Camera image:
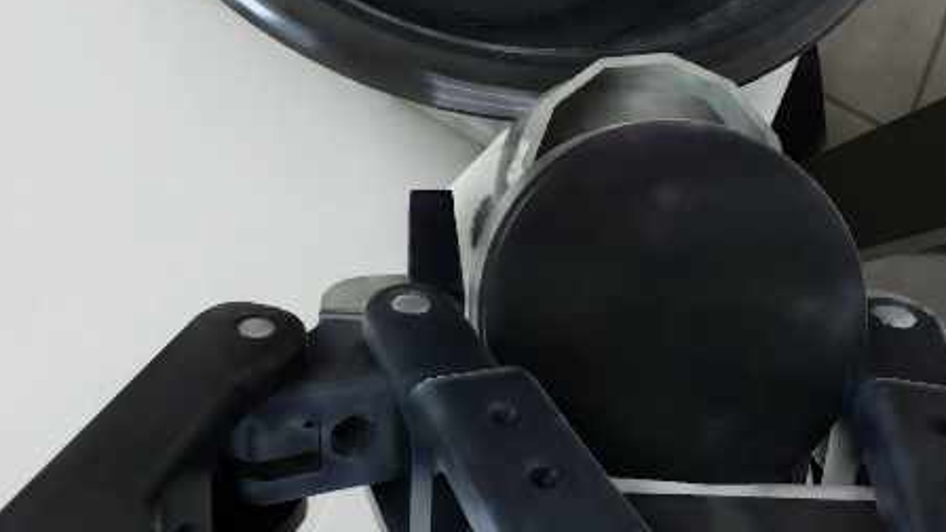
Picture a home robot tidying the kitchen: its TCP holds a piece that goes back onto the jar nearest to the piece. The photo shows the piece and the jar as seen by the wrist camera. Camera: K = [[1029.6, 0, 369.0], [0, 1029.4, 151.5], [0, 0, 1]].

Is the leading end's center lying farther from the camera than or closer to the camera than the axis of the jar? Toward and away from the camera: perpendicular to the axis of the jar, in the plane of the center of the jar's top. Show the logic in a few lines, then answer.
Leading end at (647, 302), jar at (659, 185)
Gap along the axis ≈ 9.1 mm
Pushed straight on, it lands at (621, 309)
Its miss has a component of 84.6 px closer to the camera
Scale that way ≈ 6.98 px/mm
Offset = 84.6 / 6.98 = 12.1 mm
=> Closer
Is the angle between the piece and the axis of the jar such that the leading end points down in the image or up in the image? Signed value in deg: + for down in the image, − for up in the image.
-10
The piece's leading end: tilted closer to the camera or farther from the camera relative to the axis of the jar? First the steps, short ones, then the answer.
Leading end at (647, 302)
10 mm back along its center line: (672, 315)
If it were straight, that would be at (681, 294)
The difference has a component of 16.0 px closer to the camera
At about 8.21 px/mm, that's 16.0 / 8.21 = 1.9 mm
Its tail end leans asin(1.9 / 10) = 11° that way, so its leading end points farther from the camera
=> Farther
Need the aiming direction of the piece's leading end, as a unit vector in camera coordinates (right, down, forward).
[-0.01, 0.00, 1.00]
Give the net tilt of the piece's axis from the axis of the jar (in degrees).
15
